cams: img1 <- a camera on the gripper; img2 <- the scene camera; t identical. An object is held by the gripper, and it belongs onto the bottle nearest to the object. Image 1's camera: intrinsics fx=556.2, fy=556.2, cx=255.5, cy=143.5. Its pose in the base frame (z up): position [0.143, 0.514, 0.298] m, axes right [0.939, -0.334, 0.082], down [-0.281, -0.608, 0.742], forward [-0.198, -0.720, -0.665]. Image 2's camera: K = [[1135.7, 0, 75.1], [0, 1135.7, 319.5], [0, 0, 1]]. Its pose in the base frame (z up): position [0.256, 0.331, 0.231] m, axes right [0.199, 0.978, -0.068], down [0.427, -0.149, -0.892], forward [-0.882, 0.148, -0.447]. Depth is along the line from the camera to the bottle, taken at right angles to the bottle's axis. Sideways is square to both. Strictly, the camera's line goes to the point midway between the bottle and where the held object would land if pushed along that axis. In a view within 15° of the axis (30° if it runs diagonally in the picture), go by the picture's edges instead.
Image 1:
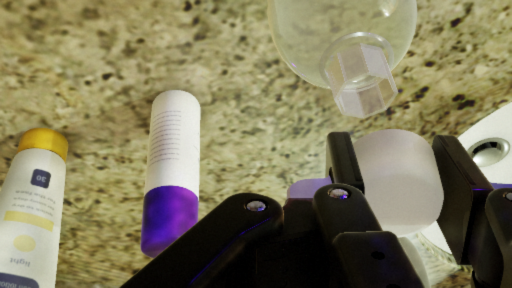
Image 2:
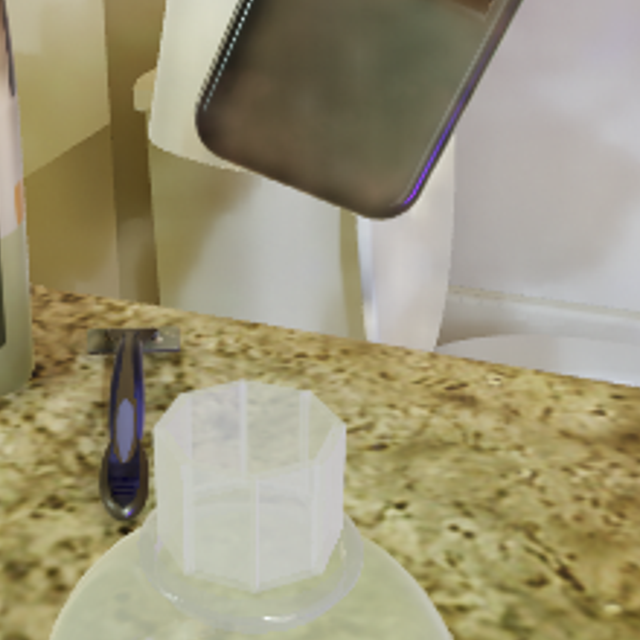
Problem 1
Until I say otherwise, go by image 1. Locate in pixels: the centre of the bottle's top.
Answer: [366, 96]

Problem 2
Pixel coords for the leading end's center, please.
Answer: [387, 164]

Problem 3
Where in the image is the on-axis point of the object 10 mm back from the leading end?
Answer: [392, 186]

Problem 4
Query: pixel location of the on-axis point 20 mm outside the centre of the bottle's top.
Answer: [379, 137]

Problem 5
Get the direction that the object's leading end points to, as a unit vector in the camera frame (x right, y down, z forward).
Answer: [0.06, -0.64, 0.77]

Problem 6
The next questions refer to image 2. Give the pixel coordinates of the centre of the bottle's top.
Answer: [248, 426]

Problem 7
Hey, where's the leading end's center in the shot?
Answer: [277, 152]

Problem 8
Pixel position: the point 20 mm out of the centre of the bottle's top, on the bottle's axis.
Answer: [248, 273]

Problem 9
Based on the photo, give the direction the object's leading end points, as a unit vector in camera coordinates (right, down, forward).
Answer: [-0.10, 0.94, 0.33]

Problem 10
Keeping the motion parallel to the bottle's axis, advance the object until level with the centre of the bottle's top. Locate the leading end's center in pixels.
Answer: [274, 422]

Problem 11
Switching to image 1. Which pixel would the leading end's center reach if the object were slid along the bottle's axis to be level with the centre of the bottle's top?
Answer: [364, 89]

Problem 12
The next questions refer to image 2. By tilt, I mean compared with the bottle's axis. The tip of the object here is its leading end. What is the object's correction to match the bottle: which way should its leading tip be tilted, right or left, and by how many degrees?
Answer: Right, 8 degrees

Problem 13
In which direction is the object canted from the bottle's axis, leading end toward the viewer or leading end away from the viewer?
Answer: toward

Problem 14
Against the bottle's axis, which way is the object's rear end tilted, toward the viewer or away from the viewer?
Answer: away

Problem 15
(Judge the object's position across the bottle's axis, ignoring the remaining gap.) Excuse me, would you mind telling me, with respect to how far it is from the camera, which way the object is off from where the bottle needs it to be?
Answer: Too far from the camera

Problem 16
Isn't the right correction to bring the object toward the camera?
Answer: Yes

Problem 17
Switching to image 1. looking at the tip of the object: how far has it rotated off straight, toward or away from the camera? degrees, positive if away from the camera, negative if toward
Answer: +11°

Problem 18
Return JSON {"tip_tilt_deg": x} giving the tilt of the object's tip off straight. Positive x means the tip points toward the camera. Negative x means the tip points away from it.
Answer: {"tip_tilt_deg": -11}
